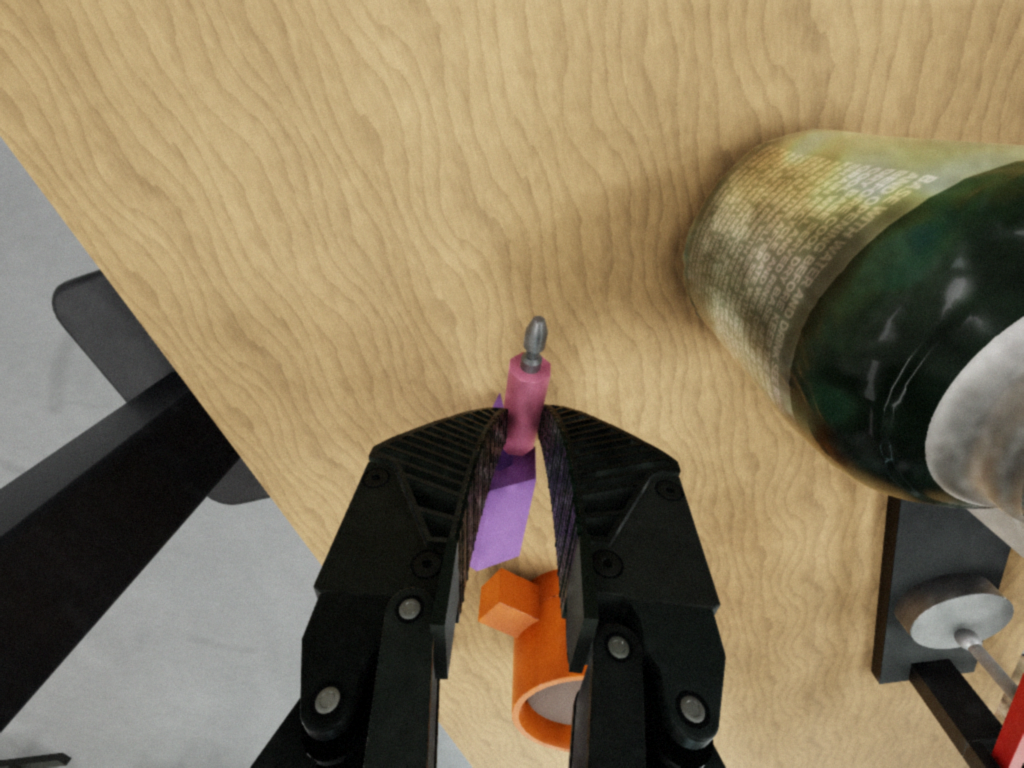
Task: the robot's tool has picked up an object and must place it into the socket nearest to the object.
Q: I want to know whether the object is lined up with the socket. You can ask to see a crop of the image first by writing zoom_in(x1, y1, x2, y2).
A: zoom_in(410, 300, 620, 510)
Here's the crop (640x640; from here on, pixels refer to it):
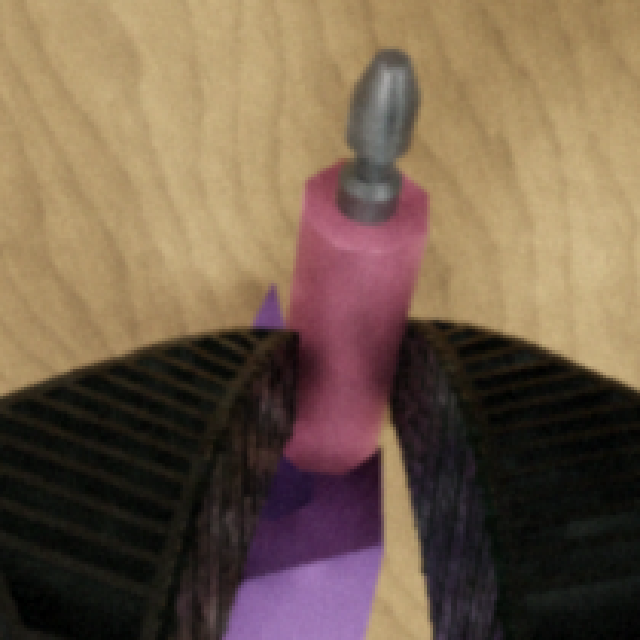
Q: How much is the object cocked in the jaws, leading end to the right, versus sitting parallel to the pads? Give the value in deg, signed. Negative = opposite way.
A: -3
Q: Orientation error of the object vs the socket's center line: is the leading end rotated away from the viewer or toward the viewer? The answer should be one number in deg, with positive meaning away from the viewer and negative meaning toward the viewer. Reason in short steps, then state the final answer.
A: If it were straight, the object would be seen about 53° from end-on
It's seen about 35° from end-on
Its tail end leans 53 - 35 = 18° toward the viewer, so its leading end points away from the viewer
Answer: 18
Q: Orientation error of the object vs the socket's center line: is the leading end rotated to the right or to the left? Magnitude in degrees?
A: 0 degrees
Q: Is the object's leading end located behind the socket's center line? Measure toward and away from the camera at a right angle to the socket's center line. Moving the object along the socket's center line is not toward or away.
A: yes
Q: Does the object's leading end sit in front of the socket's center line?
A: no
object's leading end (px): [324, 430]
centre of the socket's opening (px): [253, 476]
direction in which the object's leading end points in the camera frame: [-0.10, 0.66, 0.75]
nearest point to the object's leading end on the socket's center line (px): [256, 457]
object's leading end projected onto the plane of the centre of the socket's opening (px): [321, 448]
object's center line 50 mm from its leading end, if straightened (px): [399, 20]
